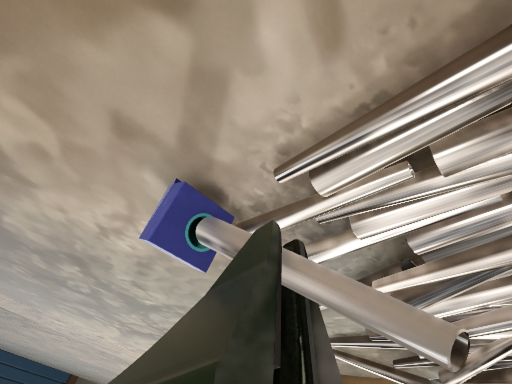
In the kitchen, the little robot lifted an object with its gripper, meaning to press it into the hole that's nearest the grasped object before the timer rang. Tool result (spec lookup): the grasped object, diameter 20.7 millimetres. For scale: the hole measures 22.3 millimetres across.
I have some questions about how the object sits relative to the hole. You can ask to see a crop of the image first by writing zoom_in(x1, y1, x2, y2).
zoom_in(160, 190, 280, 310)
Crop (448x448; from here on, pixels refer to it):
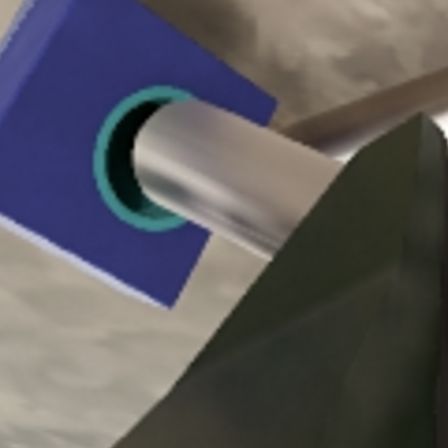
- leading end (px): [185, 153]
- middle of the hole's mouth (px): [161, 158]
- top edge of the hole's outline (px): [169, 98]
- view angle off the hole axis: 27 deg
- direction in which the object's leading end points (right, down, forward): [-0.51, -0.07, 0.85]
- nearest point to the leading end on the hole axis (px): [168, 158]
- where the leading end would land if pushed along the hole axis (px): [178, 153]
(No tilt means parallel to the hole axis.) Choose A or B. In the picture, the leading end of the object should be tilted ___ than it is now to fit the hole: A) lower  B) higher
A
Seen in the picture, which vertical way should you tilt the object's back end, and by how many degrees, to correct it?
Up, 8°
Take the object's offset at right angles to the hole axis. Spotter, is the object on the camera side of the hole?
No
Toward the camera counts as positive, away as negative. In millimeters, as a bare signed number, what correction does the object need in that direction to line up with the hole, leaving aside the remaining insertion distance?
3.5
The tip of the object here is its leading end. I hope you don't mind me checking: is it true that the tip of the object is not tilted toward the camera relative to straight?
Yes
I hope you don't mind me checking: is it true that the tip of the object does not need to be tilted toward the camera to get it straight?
No
